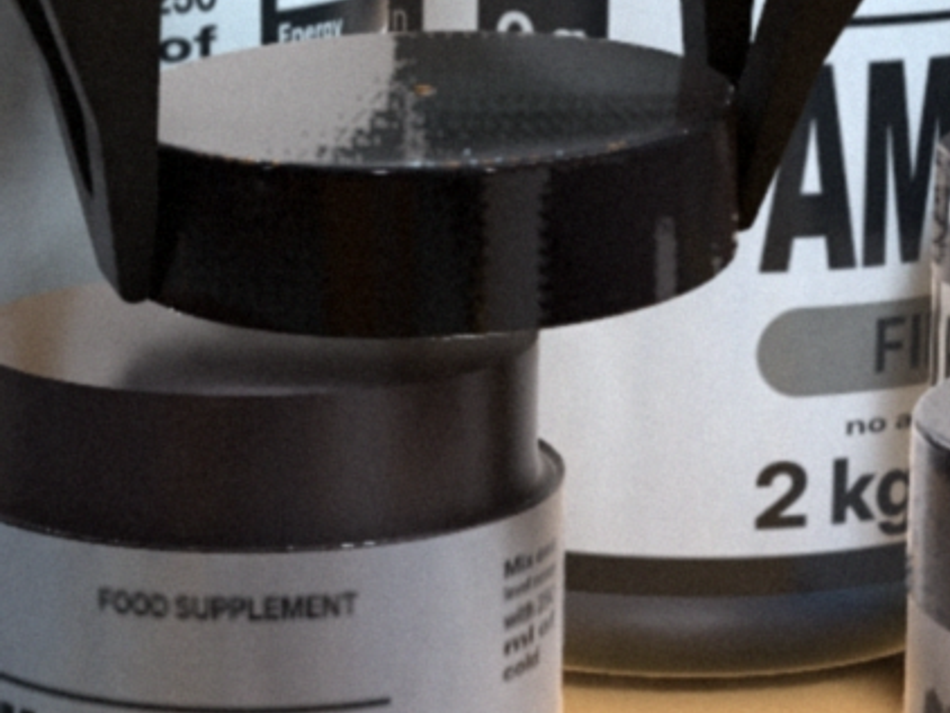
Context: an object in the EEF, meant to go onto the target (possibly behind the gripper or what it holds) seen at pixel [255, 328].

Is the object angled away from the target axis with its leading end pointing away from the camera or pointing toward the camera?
Away
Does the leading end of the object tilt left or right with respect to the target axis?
Right
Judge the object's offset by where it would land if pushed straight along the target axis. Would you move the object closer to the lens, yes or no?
Yes
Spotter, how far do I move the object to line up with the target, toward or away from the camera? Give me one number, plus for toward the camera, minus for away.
+10.1 mm
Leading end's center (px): (427, 251)
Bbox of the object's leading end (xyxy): [118, 176, 737, 340]
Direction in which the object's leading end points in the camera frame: [0.02, 0.95, 0.30]
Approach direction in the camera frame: [-0.01, 0.97, 0.24]
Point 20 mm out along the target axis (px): (254, 194)
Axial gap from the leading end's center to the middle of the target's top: 9.6 mm
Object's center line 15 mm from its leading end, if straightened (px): (428, 152)
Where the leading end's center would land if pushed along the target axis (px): (427, 314)
